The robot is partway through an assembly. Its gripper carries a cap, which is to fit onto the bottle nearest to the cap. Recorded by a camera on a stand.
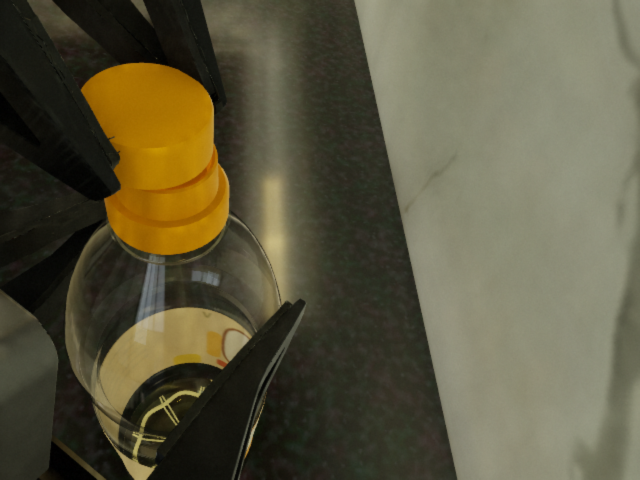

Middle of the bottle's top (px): (165, 153)
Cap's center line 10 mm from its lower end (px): (147, 111)
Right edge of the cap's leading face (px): (212, 142)
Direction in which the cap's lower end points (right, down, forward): [-0.20, 0.57, 0.80]
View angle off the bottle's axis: 45 degrees
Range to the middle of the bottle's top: 12.6 cm
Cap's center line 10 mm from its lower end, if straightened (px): (147, 110)
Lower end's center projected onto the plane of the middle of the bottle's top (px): (151, 148)
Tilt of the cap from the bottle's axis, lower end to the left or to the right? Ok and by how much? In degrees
1 degree left
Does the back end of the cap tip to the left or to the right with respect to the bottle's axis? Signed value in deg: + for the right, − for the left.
+1
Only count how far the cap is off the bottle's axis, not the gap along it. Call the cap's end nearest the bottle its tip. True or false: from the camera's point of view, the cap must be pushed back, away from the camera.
False
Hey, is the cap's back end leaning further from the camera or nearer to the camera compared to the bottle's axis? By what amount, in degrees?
1 degree nearer
